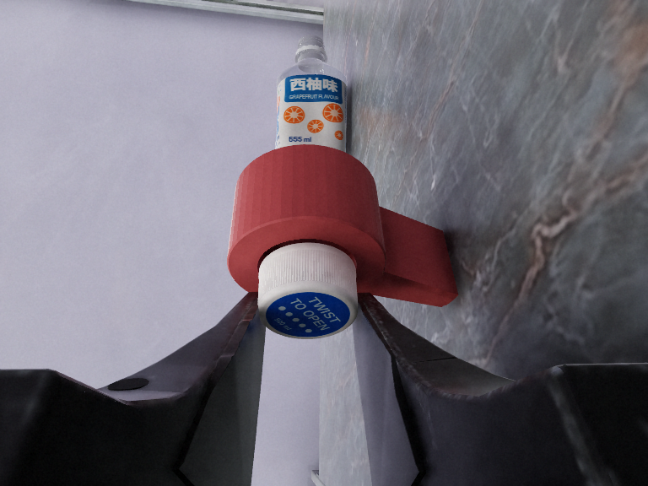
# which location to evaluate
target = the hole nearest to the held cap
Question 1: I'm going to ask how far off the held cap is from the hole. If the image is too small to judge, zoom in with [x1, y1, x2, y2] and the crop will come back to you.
[220, 190, 400, 370]
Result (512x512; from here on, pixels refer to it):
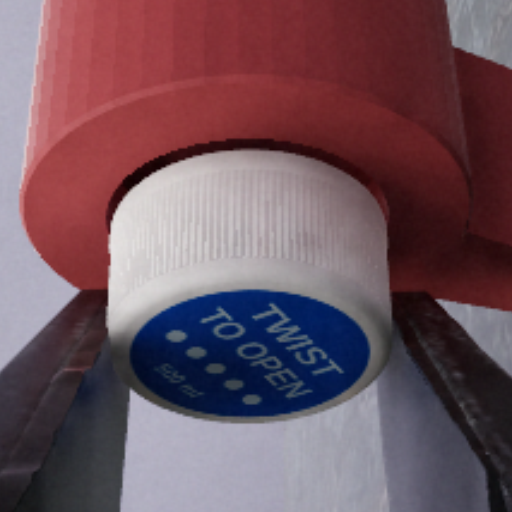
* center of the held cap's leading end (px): (249, 238)
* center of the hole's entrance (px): (248, 223)
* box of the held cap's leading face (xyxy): [110, 148, 385, 314]
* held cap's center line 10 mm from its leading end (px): (249, 312)
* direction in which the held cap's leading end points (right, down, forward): [-0.03, -0.76, 0.65]
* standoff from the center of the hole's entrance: 2.0 mm
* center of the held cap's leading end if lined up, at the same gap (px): (248, 238)
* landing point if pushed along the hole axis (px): (248, 223)
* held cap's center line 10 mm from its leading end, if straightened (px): (250, 316)
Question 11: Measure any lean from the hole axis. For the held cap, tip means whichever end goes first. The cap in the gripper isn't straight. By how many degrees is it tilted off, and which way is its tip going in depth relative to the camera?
4°, tip away from the camera
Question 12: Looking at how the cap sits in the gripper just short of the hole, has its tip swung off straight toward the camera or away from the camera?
Its tip has swung 4° away from the camera.
